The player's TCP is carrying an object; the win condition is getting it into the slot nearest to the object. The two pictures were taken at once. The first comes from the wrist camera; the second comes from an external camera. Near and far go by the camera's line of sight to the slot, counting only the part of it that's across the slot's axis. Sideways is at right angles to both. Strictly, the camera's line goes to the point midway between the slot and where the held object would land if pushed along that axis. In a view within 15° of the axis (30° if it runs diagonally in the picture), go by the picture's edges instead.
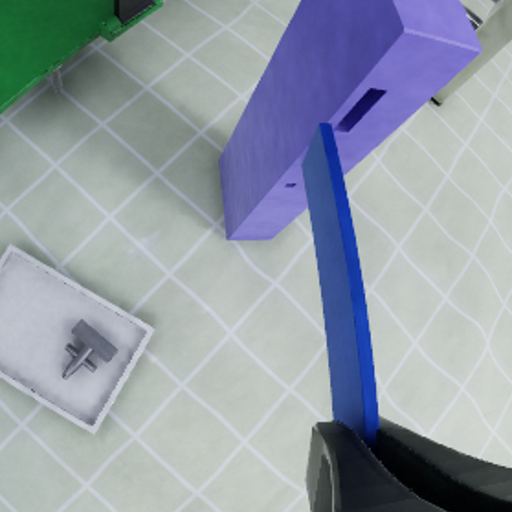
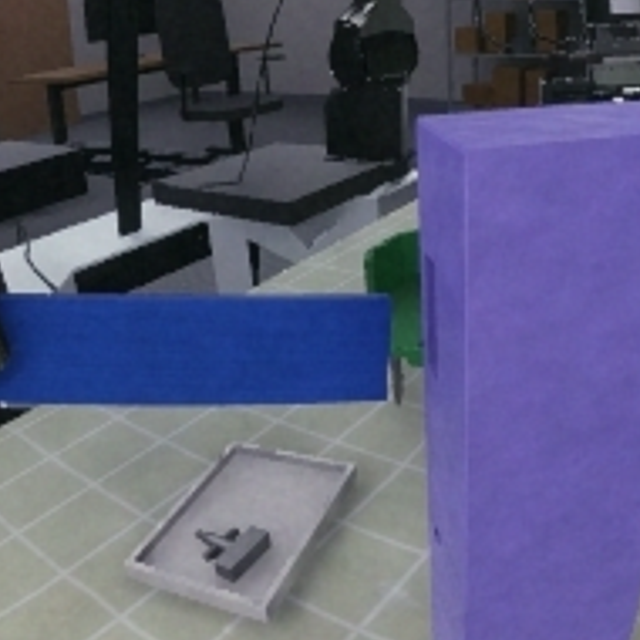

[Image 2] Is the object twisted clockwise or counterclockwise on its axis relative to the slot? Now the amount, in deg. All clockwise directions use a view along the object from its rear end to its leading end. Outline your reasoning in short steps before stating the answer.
Across its leading end, its midline runs from [385, 397] to [390, 295]
Matched to the slot, that would run from [384, 394] to [392, 298]
So it's rolled about 8° counterclockwise
Answer: counterclockwise, 8°

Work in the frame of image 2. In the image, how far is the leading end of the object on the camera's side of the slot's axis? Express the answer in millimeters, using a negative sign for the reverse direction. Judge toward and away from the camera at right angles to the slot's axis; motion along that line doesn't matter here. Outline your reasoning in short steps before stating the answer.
Image 2: leading end at [388, 347], slot at [431, 318]
Image 1: leading end at [315, 145], slot at [358, 111]
Let g be the gap along the axis, d the offset away from image 2's camera, and s the offset downward in image 2
s ≈ 4.5 mm
In image 2 it looks 10.4 mm out along the axis: 0.97 g + 0.25 d = 10.4
In image 1 it looks -15.9 mm across the axis (right is positive): -1.0 d - 0.09 s = -15.9
Solving: g = 6.7 mm, d = 15.5 mm
Answer: -15.5

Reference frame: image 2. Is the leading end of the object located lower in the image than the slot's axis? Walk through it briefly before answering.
Leading end at [388, 347], slot at [431, 318]
Gap along the axis ≈ 6.7 mm
Pushed straight in, it lands at [417, 342]
Its miss has a component of 21.5 px down in the image
Scale that way ≈ 4.75 px/mm
Offset = 21.5 / 4.75 = 4.5 mm
Answer: yes
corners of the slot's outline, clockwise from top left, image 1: [369, 87], [387, 90], [348, 132], [332, 130]
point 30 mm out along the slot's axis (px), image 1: [378, 202]
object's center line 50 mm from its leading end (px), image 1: [341, 299]
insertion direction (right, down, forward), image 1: [-0.06, -0.98, 0.19]
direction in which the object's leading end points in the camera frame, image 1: [-0.03, -0.95, 0.31]
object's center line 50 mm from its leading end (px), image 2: [156, 351]
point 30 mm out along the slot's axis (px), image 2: [282, 342]
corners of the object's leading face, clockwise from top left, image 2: [388, 292], [392, 298], [387, 401], [384, 393]
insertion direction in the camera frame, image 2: [0.96, -0.12, 0.26]
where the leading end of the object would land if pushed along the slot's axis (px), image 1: [311, 126]
